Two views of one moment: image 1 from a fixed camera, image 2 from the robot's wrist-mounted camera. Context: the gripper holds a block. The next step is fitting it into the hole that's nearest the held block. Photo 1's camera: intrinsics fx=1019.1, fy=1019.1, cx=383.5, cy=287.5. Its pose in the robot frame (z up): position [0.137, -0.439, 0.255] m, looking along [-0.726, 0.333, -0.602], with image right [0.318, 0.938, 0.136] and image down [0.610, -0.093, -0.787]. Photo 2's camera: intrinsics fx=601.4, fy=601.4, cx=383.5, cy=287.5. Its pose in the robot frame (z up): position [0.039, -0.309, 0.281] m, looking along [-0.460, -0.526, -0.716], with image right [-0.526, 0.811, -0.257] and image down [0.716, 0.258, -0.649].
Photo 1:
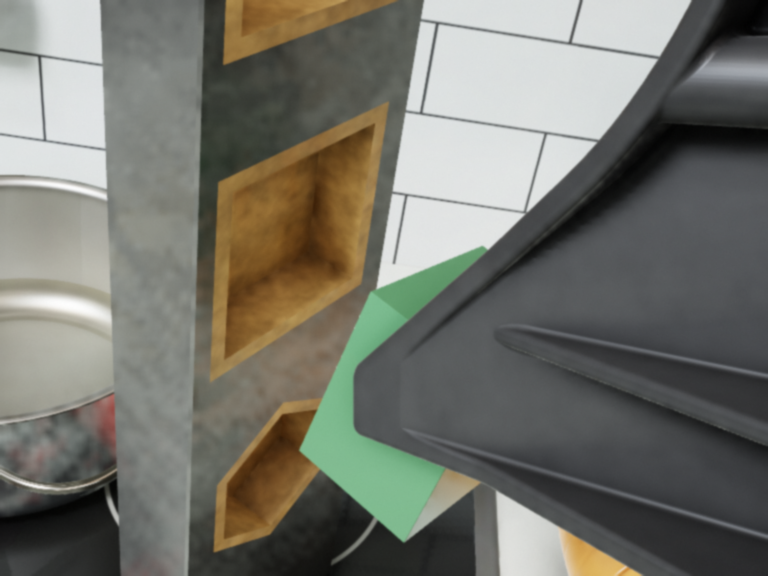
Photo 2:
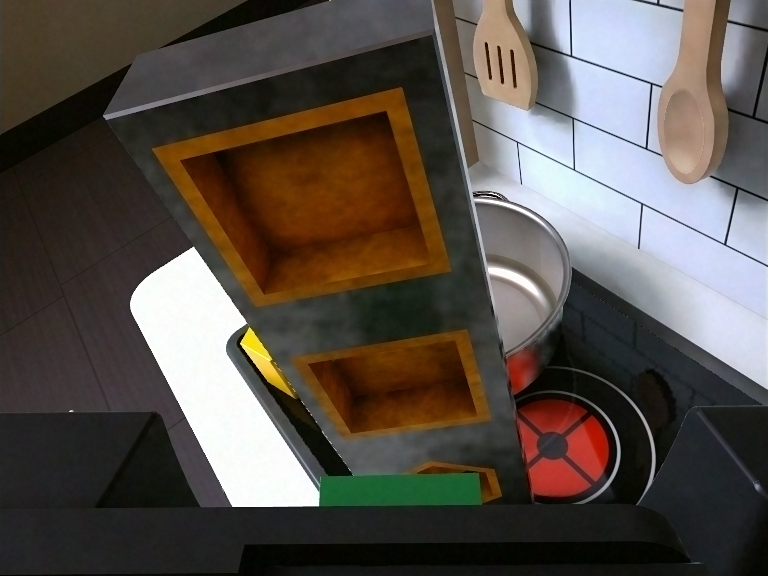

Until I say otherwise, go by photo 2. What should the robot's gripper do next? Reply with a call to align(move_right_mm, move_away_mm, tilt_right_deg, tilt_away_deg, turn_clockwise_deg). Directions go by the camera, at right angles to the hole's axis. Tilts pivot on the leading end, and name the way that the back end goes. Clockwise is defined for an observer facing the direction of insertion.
align(-0.3, -9.3, 0, -7, -12)
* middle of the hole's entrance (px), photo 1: [300, 240]
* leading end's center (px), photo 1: [393, 344]
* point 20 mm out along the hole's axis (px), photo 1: [379, 287]
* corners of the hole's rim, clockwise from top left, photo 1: [232, 192], [375, 122], [352, 277], [224, 360]
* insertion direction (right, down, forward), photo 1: [-0.78, -0.46, 0.43]
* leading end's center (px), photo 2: [400, 496]
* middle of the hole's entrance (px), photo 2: [397, 391]
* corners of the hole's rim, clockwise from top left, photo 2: [307, 363], [455, 340], [477, 416], [351, 433]
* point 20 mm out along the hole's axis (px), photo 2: [399, 457]
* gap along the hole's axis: 27 mm
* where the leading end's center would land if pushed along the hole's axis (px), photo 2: [399, 408]
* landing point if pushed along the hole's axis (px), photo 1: [290, 280]
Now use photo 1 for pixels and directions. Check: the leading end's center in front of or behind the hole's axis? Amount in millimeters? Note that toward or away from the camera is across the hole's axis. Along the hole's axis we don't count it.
behind, 5 mm
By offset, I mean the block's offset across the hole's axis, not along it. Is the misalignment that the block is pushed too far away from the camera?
Yes
